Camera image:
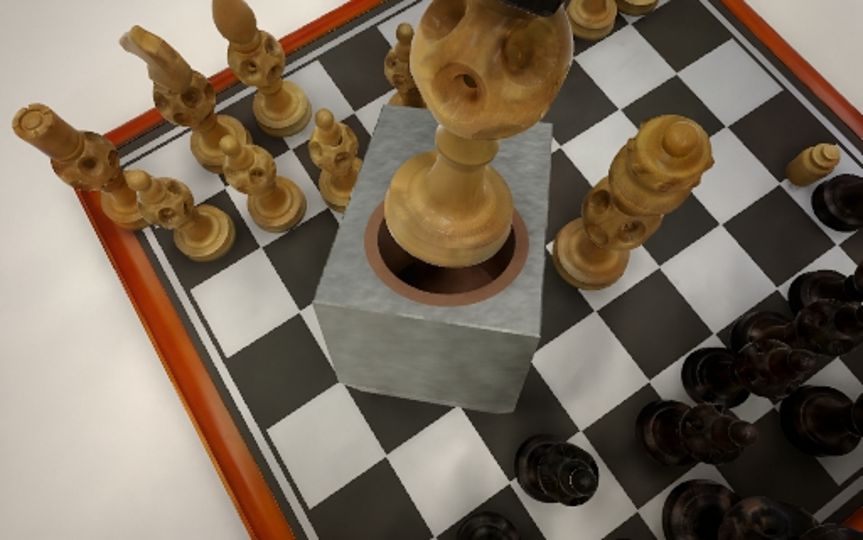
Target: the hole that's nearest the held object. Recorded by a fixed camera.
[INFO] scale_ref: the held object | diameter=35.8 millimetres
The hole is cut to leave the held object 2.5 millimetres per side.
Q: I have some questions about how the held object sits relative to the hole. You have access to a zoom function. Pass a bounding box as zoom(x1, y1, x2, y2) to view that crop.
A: zoom(200, 0, 660, 460)
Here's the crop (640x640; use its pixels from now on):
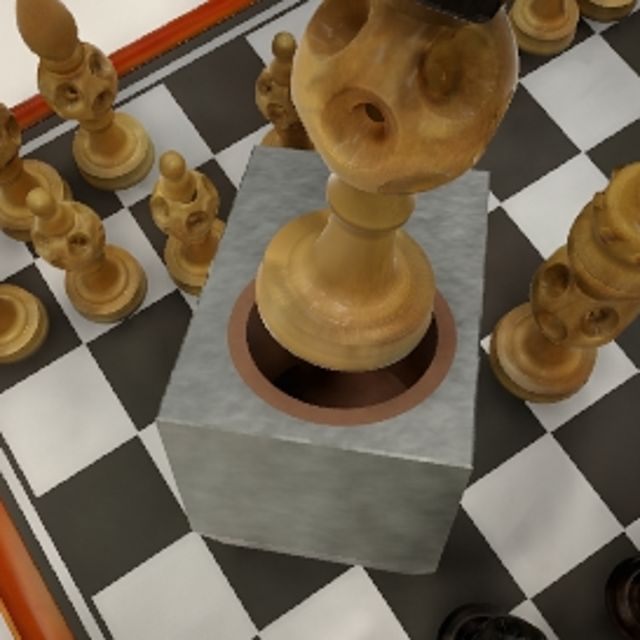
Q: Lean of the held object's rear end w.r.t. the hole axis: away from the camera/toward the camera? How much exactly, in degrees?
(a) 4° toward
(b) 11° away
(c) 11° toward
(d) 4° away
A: a
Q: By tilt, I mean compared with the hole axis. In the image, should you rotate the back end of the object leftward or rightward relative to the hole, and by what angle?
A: Leftward, 8°
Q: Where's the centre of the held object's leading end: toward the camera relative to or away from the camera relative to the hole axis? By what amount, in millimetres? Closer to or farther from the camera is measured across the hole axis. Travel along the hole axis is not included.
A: toward, 0.3 mm
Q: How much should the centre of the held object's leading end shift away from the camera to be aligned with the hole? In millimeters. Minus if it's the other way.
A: 0.3
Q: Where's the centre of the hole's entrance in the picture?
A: (342, 328)
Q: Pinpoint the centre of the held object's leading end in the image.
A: (343, 300)
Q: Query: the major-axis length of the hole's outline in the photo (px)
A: 192 px
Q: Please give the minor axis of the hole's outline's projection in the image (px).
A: 149 px
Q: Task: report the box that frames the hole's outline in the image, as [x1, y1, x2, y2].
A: [246, 260, 438, 408]
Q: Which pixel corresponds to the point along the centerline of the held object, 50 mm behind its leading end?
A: (399, 90)
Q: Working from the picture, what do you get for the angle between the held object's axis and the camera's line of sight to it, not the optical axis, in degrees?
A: 39°
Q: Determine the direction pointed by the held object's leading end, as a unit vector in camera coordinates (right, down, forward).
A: [-0.14, 0.52, 0.84]
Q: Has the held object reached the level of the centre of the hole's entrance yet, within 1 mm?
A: no
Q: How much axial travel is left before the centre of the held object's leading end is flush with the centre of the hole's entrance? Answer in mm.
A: 9.5 mm
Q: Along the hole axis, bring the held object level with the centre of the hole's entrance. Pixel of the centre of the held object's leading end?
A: (341, 329)
